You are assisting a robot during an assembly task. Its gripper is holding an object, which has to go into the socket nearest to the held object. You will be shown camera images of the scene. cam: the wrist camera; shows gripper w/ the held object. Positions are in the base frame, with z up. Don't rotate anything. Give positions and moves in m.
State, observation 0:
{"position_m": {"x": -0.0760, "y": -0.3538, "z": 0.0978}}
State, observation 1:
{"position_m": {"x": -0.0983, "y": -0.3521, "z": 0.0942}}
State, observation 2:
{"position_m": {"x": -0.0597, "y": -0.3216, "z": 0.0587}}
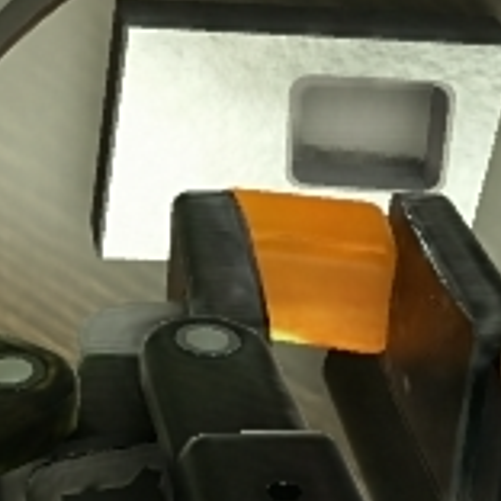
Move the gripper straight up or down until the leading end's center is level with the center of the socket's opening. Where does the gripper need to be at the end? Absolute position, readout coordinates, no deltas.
{"x": -0.0597, "y": -0.3216, "z": 0.0311}
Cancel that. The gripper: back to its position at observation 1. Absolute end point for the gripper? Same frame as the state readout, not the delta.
{"x": -0.0983, "y": -0.3521, "z": 0.0942}
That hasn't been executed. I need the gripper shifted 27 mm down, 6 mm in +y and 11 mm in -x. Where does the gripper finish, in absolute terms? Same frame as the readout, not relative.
{"x": -0.0707, "y": -0.3156, "z": 0.0317}
